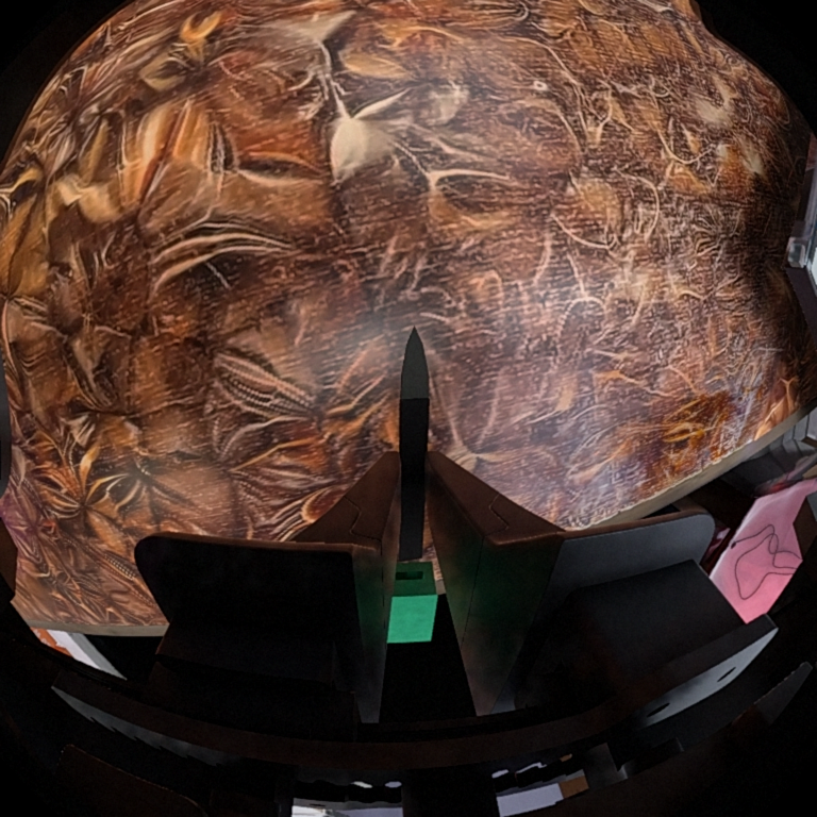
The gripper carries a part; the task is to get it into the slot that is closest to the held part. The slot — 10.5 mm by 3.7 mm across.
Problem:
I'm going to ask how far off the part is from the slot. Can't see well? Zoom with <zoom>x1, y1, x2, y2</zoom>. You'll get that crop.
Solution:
<zoom>360, 480, 470, 590</zoom>
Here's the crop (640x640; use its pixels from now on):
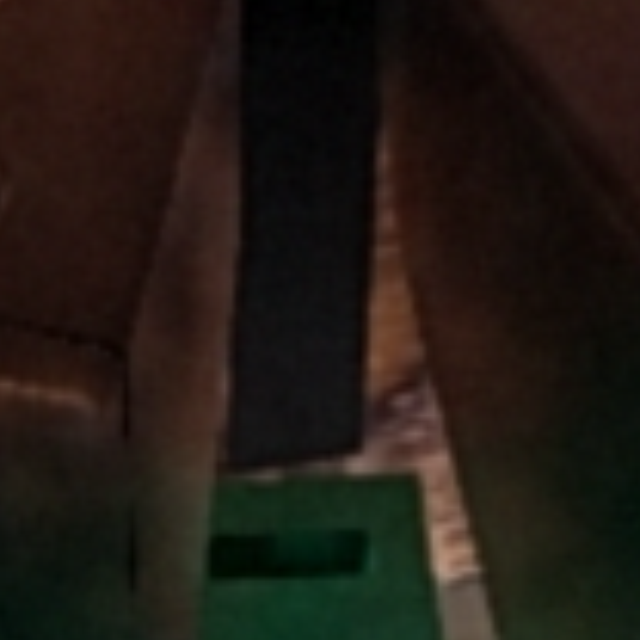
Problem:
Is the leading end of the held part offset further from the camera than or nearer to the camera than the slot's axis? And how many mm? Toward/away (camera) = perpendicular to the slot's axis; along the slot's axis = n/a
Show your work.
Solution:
Leading end at (295, 460), slot at (288, 555)
Gap along the axis ≈ 6.7 mm
Pushed straight in, it lands at (292, 522)
Its miss has a component of 32.7 px further from the camera
Scale that way ≈ 12.62 px/mm
Offset = 32.7 / 12.62 = 2.6 mm
=> 2.6 mm further
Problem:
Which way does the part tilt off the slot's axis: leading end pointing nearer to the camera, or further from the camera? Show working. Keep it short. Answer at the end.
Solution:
If it were straight, the part would be seen about 37° from end-on
It's seen about 46° from end-on
Its back end leans 46 - 37 = 9° further from the camera, so its leading end points nearer to the camera
=> nearer
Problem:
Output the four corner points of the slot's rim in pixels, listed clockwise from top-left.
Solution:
(203, 535), (370, 528), (375, 574), (205, 581)
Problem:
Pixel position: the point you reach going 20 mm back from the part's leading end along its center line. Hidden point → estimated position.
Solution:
(302, 207)
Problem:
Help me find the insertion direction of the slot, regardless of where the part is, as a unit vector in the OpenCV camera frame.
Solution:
[-0.02, 0.87, 0.49]
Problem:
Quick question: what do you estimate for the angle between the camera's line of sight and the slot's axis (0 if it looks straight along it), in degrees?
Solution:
35
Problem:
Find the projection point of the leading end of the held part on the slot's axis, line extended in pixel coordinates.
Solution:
(291, 493)
